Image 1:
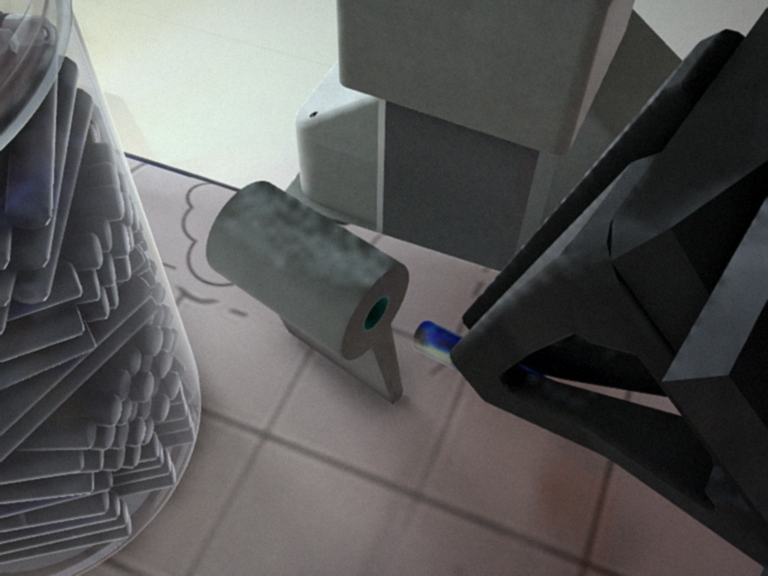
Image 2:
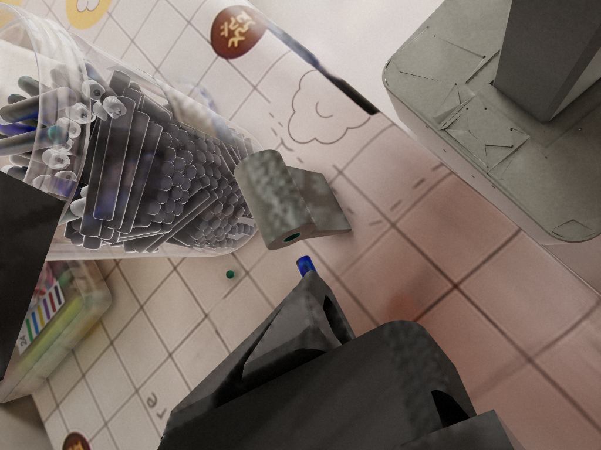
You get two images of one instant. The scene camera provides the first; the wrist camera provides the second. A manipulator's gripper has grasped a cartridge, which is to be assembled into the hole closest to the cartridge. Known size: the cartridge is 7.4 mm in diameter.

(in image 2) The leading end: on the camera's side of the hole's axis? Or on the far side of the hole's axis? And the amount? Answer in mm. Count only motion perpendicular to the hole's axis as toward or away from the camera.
camera's side, 2 mm
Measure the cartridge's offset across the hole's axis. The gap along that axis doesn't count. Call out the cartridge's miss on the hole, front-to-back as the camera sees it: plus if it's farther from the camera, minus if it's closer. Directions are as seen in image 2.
-2 mm
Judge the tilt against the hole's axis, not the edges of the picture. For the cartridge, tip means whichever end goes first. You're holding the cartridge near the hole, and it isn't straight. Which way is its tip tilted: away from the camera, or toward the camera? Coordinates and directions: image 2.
away
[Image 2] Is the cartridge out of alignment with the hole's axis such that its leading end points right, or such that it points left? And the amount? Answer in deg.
right, 1°
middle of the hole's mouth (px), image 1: (376, 313)
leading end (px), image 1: (419, 333)
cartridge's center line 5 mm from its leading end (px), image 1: (438, 342)
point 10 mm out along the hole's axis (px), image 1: (410, 335)
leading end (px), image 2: (302, 259)
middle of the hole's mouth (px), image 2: (292, 237)
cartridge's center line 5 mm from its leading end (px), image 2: (306, 268)
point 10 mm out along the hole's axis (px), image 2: (300, 255)
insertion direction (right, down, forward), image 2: [-0.42, -0.87, 0.27]
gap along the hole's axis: 12 mm
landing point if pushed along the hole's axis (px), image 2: (291, 236)
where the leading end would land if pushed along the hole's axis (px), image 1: (378, 307)
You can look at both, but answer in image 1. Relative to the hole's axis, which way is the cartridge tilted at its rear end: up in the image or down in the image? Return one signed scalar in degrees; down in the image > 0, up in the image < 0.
-6
